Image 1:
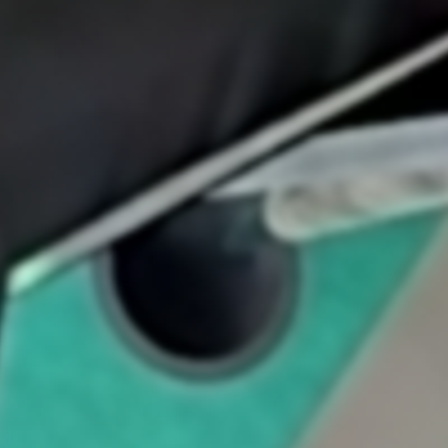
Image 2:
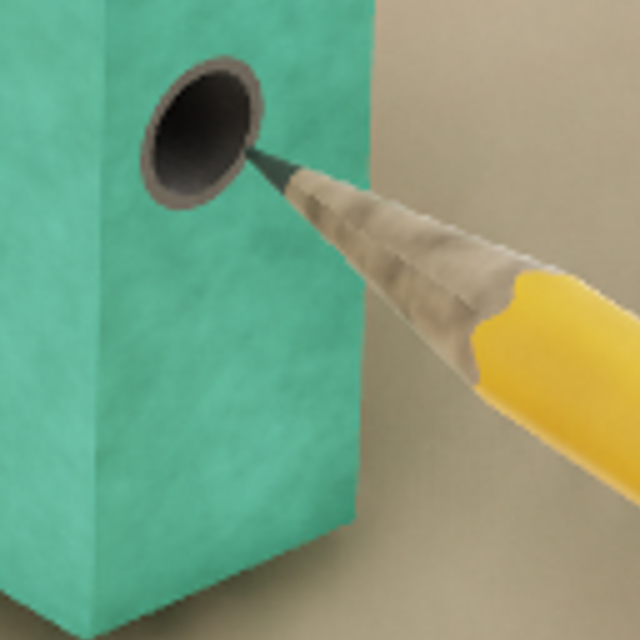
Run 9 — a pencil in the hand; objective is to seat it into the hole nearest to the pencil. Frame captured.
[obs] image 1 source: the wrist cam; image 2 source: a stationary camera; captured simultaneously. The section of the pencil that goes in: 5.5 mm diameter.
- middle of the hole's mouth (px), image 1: [197, 267]
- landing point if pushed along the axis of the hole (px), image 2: [205, 127]
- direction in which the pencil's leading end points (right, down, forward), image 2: [-0.67, -0.46, 0.58]
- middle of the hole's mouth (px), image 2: [202, 133]
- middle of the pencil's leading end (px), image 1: [229, 246]
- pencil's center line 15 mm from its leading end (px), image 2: [457, 291]
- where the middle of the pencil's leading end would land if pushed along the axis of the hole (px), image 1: [189, 270]
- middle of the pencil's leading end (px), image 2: [246, 150]

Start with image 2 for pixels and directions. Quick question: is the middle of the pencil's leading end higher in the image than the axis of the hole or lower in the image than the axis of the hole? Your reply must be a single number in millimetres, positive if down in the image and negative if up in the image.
0

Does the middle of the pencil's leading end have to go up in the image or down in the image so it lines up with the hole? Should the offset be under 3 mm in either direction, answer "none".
none
